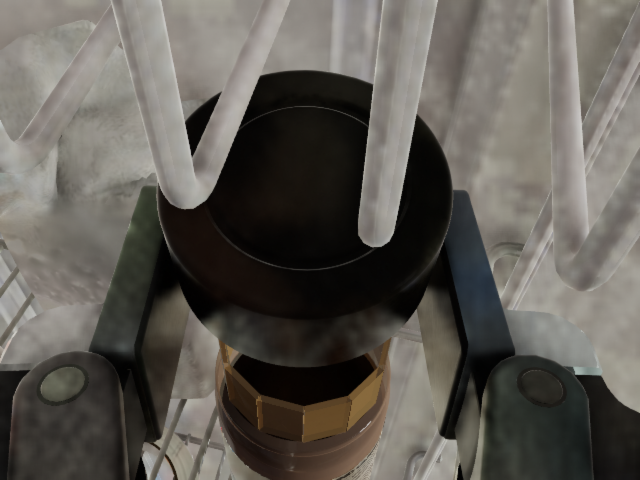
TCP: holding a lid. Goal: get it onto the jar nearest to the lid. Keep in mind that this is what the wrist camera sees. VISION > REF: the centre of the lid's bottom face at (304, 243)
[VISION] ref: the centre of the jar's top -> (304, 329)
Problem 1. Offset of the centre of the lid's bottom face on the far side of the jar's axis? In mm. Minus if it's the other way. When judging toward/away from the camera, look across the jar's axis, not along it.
-5

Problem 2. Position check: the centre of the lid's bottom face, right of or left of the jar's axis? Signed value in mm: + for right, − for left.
0

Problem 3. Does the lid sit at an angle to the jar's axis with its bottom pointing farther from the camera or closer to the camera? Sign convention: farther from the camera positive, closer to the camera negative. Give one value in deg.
7.9

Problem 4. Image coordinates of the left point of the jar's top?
(217, 326)

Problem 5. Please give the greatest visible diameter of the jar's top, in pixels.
174

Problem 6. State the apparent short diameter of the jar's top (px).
150

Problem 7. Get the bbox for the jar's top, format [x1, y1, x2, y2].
[218, 259, 391, 410]

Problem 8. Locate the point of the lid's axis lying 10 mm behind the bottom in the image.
(306, 211)

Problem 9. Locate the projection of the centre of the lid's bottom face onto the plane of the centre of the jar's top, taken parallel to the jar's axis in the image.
(301, 348)
